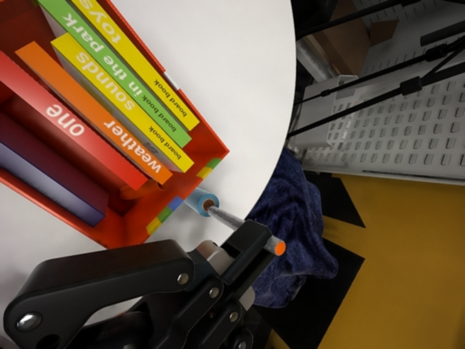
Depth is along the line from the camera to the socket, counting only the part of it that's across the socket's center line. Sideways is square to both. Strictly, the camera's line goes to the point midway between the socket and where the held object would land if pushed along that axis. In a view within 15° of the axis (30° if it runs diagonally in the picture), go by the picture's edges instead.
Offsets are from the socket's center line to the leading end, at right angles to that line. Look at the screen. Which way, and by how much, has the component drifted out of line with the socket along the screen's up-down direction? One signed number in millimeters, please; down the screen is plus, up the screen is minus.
+3 mm
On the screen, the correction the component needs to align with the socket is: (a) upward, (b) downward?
(a) upward
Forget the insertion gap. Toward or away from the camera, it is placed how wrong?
Too much toward the camera
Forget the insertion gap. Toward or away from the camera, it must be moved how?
Away from the camera
